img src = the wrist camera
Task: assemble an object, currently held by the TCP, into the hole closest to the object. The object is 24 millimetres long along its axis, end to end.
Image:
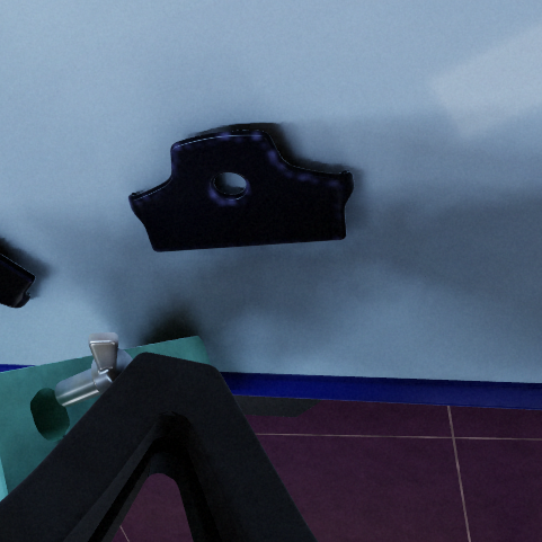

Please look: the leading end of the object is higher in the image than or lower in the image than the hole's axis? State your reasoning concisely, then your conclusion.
Leading end at (62, 395), hole at (50, 413)
Gap along the axis ≈ 4.7 mm
Pushed straight in, it lands at (45, 400)
Its miss has a component of 14.2 px toward the top of the picture
Scale that way ≈ 5.46 px/mm
Offset = 14.2 / 5.46 = 2.6 mm
Final answer: Higher

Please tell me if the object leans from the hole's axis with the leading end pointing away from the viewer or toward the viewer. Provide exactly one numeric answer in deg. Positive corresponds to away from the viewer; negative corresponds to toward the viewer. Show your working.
Leading end at (62, 395)
20 mm back along its center line: (138, 363)
If it were straight, that would be at (144, 369)
The difference has a component of 4.2 px toward the viewer
At about 3.2 px/mm, that's 4.2 / 3.2 = 1.3 mm
Its rear end leans asin(1.3 / 20) = 4° that way, so its leading end points away from the viewer
Final answer: 4

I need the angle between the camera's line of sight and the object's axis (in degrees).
45 degrees

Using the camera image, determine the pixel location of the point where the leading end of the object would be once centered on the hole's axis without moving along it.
(67, 408)
